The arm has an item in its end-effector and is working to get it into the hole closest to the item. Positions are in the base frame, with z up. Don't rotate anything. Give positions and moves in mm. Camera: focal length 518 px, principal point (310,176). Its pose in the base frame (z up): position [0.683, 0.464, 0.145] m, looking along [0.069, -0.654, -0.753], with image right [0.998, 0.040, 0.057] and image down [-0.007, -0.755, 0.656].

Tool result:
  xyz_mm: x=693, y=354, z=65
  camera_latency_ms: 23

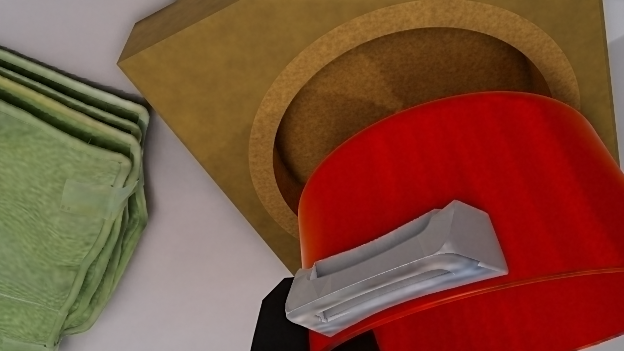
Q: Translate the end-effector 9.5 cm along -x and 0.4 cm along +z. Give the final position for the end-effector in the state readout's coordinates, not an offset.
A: x=598, y=354, z=69

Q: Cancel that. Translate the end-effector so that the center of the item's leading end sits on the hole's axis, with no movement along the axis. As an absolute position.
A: x=689, y=351, z=65
